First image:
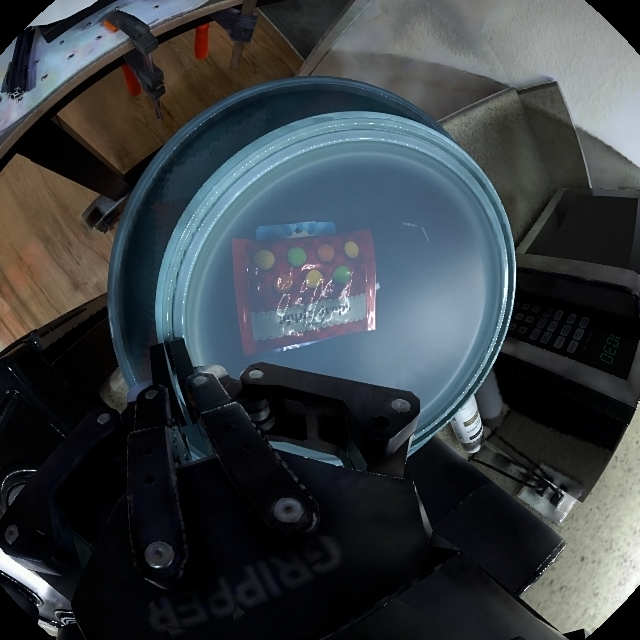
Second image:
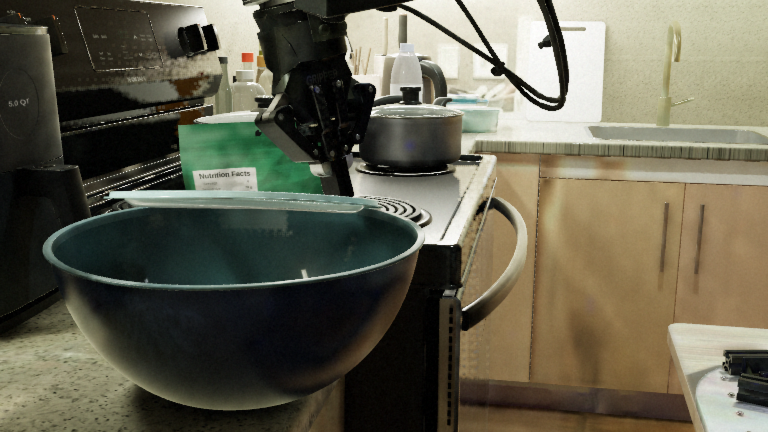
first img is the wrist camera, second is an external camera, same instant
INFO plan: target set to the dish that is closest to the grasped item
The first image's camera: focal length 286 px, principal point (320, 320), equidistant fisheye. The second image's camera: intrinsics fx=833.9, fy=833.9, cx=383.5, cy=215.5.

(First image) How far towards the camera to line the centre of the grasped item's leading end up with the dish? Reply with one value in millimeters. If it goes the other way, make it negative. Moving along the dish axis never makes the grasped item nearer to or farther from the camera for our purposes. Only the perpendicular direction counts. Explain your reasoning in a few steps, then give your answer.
The first image: leading end at (366, 334), dish at (368, 306)
The second image: leading end at (245, 210), dish at (241, 235)
Let g be the gap along the axis, d the offset away from the first image's camera, and s the offset downward in the first image
s ≈ 15.6 mm
In the first image it looks 4.0 mm out along the axis: 0.56 g + 0.82 d - 0.06 s = 4.0
In the second image it looks 20.9 mm out along the axis: 0.97 g - 0.03 d + 0.23 s = 20.9
Solving: g = 17.7 mm, d = -6.0 mm
Answer: -6.0
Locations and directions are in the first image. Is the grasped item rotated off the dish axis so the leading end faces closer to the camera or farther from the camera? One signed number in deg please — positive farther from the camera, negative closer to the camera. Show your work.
Leading end at (366, 334)
10 mm back along its center line: (373, 342)
If it were straight, that would be at (376, 339)
The difference has a component of 1.2 px closer to the camera
At about 1.48 px/mm, that's 1.2 / 1.48 = 0.8 mm
Its tail end leans asin(0.8 / 10) = 5° that way, so its leading end points farther from the camera
Answer: 5
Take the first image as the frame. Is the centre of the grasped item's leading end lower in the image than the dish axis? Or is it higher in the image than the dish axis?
lower
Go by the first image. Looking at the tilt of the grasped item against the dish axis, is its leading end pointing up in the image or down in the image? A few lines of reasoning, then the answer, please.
Leading end at (366, 334)
10 mm back along its center line: (373, 342)
If it were straight, that would be at (376, 339)
The difference has a component of 3.4 px down in the image
At about 1.89 px/mm, that's 3.4 / 1.89 = 1.8 mm
Its tail end leans asin(1.8 / 10) = 10° that way, so its leading end points up in the image
Answer: up
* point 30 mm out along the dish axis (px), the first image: (398, 317)
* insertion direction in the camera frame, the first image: [-0.38, -0.23, 0.89]
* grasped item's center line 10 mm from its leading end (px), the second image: (245, 198)
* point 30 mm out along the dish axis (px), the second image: (240, 199)
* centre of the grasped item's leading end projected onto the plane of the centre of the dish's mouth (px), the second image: (245, 231)
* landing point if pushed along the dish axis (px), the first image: (351, 326)
